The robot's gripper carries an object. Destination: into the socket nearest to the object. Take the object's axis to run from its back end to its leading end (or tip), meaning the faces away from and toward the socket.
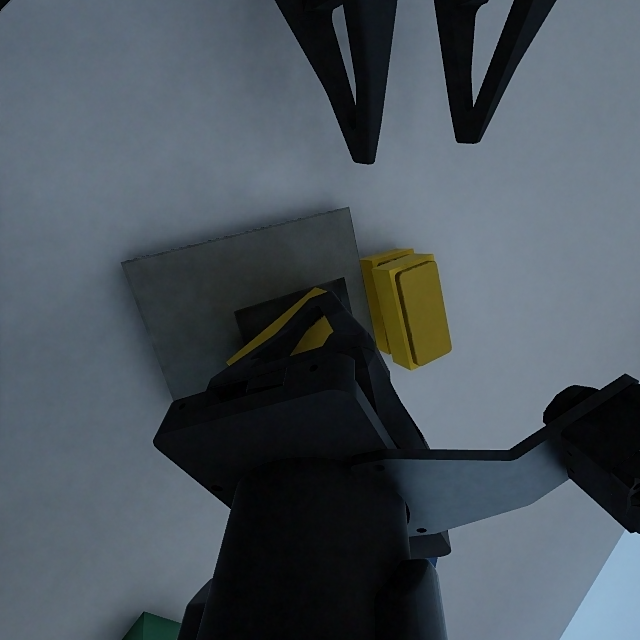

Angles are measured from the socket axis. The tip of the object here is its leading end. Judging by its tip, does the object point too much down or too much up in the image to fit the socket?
up
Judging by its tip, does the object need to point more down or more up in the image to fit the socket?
down
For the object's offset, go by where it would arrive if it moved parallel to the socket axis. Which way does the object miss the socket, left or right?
left
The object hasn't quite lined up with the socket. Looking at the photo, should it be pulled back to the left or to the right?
It should be pulled back to the right.
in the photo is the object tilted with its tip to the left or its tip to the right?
left
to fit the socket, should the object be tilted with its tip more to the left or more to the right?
right
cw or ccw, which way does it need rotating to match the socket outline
cw
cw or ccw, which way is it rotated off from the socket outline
ccw
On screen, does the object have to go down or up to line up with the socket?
Up
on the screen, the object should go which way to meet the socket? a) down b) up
b
